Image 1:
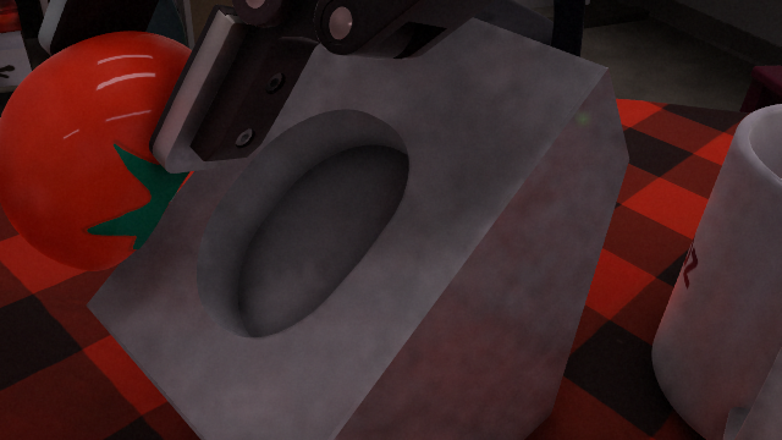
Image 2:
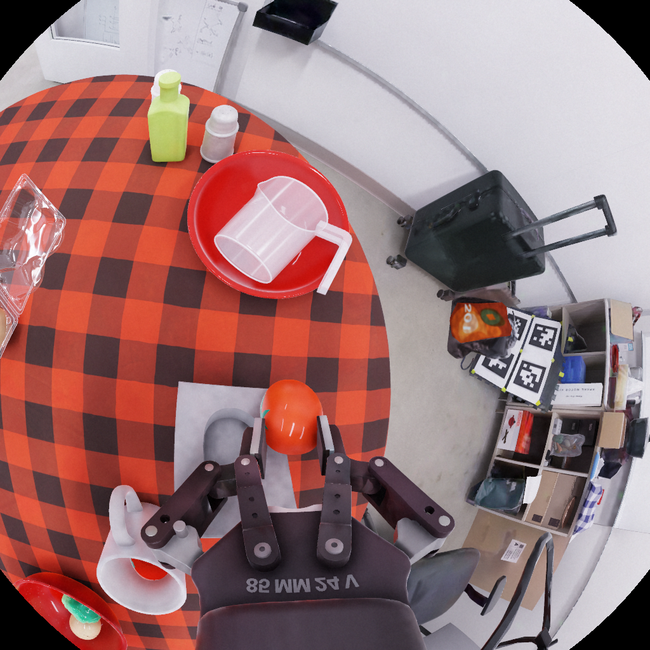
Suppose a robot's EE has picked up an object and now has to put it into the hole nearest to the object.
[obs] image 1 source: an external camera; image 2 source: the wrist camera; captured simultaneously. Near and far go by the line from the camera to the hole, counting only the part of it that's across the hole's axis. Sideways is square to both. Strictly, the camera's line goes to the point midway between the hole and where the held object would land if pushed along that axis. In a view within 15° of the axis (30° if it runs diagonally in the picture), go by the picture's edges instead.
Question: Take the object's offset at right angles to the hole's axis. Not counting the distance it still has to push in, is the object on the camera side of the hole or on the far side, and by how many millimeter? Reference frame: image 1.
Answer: On the far side, 38 mm.
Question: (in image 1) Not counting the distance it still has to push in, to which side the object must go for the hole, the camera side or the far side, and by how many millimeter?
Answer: To the camera side, 38 mm.
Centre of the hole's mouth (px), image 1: (294, 215)
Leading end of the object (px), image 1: (126, 153)
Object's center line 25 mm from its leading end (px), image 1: (33, 124)
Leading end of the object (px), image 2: (290, 420)
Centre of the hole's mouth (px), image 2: (235, 445)
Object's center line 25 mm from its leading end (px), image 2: (296, 396)
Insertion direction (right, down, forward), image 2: [-0.39, 0.68, 0.62]
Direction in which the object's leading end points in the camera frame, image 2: [-0.24, 0.84, 0.49]
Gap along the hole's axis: 20 mm
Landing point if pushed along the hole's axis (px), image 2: (283, 430)
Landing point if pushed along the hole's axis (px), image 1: (177, 189)
